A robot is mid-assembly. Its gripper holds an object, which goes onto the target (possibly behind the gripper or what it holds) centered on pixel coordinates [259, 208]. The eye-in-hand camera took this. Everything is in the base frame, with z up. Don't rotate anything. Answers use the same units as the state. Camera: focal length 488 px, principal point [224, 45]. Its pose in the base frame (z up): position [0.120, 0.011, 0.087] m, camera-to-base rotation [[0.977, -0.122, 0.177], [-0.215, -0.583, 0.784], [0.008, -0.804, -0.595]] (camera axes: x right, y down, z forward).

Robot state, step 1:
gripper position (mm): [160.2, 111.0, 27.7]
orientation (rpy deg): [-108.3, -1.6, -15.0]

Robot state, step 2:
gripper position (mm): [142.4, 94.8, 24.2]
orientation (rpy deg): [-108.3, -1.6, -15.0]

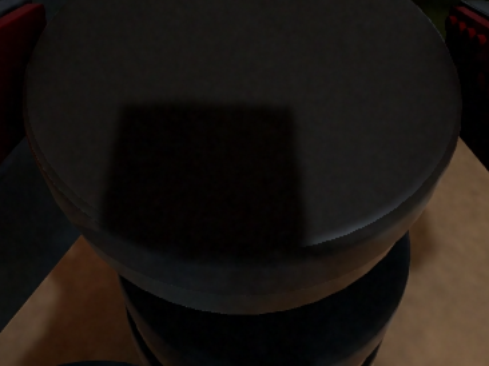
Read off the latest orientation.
[-108.3, -1.6, -15.0]
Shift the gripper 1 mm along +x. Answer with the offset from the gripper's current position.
[1.0, 0.0, 0.0]
